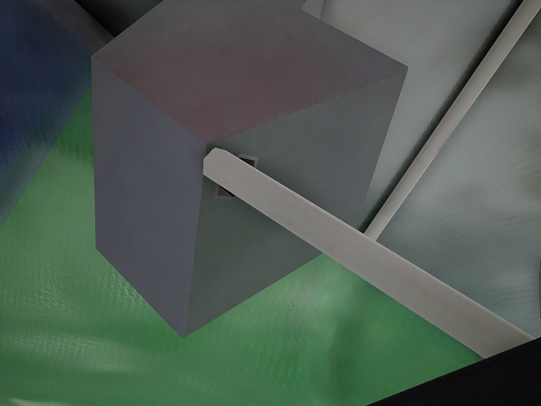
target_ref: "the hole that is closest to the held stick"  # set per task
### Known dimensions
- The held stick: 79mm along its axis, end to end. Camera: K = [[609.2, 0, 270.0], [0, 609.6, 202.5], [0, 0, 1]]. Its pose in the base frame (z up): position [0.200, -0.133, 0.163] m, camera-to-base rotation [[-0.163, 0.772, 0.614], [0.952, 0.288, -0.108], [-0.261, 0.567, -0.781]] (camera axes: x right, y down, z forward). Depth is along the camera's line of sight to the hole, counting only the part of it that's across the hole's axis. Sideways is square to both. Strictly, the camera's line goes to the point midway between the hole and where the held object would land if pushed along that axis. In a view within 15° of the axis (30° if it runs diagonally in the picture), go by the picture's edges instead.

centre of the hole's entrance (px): (236, 177)
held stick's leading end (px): (212, 160)
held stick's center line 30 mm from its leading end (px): (417, 289)
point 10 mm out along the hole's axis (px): (287, 217)
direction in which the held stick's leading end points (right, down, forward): [-0.72, -0.46, 0.51]
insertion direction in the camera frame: [-0.69, -0.54, 0.49]
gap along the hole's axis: 1.6 mm
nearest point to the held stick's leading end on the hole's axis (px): (244, 183)
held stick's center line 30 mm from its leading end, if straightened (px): (404, 311)
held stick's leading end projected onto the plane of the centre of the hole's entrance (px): (204, 154)
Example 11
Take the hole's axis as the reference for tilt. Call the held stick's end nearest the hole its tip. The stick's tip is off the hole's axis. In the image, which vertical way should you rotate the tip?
Up
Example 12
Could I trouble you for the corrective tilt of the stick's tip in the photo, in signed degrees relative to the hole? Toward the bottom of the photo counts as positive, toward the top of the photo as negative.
-5°
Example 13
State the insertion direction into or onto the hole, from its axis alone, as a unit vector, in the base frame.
[0.00, -0.86, -0.51]
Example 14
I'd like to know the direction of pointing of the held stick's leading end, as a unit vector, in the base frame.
[0.08, -0.88, -0.47]
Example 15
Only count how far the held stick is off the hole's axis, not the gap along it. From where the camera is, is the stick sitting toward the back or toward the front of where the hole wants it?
front
